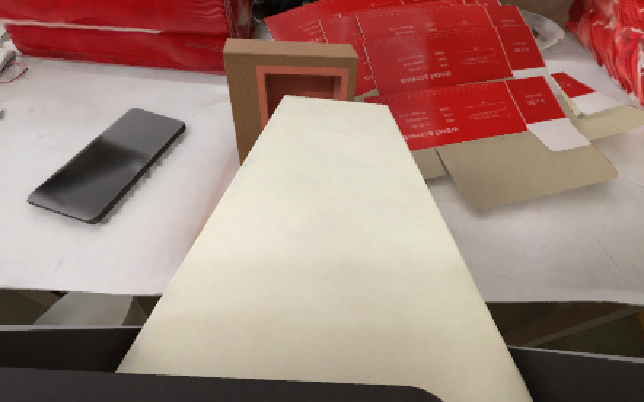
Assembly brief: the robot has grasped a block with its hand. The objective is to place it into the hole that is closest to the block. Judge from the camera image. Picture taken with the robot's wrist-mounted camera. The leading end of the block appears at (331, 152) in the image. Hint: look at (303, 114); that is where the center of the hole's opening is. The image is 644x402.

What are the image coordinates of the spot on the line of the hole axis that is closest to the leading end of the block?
(313, 173)

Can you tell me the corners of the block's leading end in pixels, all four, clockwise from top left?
(284, 94), (388, 104), (370, 200), (284, 193)

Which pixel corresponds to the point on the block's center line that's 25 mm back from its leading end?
(330, 166)

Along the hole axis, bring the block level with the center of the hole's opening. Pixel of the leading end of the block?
(316, 97)

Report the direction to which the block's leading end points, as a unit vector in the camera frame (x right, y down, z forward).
[0.01, -0.55, 0.83]

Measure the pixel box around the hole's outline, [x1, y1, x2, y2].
[264, 73, 341, 148]

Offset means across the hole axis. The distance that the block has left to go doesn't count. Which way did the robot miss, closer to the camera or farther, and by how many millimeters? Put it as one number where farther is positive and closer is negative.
-15.8 mm

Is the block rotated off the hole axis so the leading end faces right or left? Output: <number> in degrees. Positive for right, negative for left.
8

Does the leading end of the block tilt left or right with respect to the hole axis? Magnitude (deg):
8 degrees right

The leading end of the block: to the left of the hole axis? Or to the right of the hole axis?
right

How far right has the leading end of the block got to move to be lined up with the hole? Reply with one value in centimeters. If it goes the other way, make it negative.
-1.78

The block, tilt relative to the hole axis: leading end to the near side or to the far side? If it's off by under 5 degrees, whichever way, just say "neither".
far side

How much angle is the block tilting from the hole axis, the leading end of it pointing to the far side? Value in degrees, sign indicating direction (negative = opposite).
11
